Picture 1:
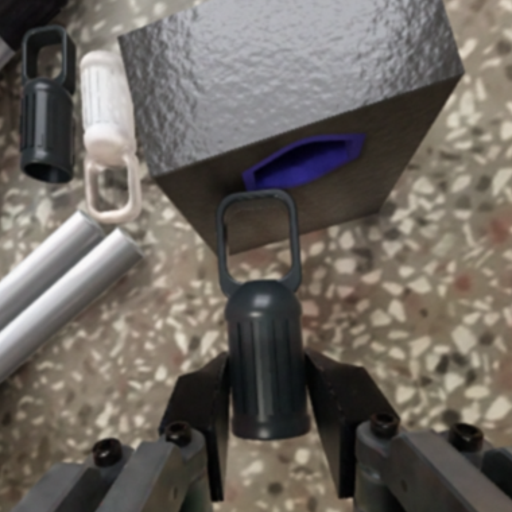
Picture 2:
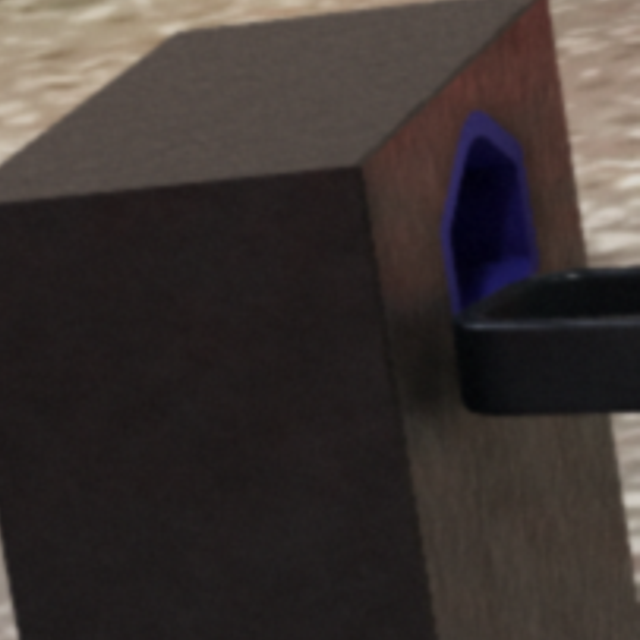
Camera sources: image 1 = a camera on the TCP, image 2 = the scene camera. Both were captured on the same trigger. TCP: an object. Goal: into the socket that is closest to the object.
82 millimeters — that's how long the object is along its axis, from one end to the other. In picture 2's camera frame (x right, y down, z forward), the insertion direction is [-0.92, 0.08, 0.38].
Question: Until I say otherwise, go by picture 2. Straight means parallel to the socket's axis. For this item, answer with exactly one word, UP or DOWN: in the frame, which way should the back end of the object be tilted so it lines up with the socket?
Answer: UP
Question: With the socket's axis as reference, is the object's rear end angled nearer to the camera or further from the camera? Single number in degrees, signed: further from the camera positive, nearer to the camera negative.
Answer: -9.6
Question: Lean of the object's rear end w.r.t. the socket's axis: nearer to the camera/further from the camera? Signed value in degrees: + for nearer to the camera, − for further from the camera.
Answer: 9.6
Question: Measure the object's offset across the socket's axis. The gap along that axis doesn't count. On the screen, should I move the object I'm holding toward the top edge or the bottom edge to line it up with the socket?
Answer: top
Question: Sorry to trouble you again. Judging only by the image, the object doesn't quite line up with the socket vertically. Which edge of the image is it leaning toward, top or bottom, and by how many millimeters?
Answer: Bottom, 10 mm
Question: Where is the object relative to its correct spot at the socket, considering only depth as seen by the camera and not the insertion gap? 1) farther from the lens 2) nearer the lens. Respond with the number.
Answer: 2
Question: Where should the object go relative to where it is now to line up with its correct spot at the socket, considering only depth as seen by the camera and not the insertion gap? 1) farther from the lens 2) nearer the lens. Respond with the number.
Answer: 1
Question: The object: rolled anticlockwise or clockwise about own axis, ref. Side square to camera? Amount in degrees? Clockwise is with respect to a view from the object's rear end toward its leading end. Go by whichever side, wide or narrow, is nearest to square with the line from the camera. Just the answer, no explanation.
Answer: Anticlockwise, 12.9°
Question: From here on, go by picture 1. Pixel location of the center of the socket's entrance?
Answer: (301, 164)
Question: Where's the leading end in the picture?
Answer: (254, 195)
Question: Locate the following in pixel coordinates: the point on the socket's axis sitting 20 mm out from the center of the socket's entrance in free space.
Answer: (317, 222)
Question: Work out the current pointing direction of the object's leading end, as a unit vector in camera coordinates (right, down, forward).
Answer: [-0.07, -1.00, 0.04]
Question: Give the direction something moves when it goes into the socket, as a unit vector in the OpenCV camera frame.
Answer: [-0.24, -0.97, 0.08]
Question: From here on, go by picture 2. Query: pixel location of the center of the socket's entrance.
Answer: (491, 246)
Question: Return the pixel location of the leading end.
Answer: (485, 342)
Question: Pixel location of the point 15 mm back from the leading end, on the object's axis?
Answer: (614, 338)
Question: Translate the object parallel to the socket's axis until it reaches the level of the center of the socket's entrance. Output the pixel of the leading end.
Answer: (463, 344)
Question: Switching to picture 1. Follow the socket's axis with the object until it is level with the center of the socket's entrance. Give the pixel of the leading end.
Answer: (253, 189)
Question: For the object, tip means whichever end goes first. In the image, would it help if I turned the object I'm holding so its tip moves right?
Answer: No
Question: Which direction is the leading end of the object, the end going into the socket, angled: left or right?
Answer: right
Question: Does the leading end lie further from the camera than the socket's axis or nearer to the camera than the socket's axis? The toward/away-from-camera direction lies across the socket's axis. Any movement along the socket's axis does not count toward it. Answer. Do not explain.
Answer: Further
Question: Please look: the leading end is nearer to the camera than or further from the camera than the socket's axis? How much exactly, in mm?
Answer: Further, 5 mm
